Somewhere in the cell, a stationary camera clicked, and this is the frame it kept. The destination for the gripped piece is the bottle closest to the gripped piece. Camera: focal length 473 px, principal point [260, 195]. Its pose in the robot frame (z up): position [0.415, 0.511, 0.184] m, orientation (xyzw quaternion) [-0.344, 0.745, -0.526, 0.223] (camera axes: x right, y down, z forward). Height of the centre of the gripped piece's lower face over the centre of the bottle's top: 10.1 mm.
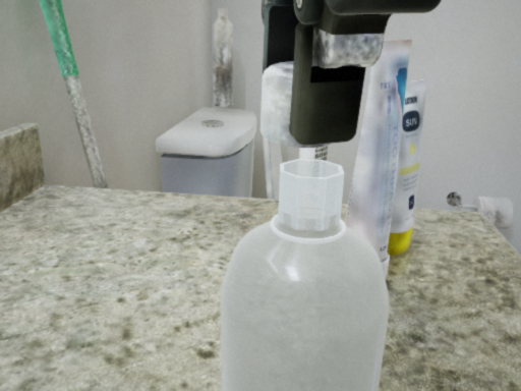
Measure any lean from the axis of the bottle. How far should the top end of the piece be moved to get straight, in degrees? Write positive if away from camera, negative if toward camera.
+9.9°

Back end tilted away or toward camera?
toward

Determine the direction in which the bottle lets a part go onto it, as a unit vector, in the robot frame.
[0.00, 0.00, -1.00]

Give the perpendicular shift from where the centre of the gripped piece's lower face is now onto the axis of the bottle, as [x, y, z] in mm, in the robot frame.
[-11.4, 5.1, 0.0]

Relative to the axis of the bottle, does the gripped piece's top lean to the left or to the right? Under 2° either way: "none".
none

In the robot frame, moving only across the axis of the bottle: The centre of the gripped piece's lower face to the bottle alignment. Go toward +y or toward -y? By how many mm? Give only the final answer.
+y, 5 mm

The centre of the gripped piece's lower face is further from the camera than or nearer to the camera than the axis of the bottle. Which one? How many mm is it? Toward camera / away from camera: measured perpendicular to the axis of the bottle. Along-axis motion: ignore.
further, 11 mm

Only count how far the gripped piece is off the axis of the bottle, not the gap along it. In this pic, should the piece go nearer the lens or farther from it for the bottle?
Nearer

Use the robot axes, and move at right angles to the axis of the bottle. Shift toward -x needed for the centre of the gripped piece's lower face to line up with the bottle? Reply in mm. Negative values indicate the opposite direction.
11

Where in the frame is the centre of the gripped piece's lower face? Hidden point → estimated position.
[299, 131]

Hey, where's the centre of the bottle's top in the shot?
[311, 167]

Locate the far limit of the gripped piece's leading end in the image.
[301, 117]

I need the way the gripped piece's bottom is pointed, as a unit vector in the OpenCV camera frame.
[-0.04, 0.86, 0.50]

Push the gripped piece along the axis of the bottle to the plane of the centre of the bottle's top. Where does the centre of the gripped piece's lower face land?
[298, 158]
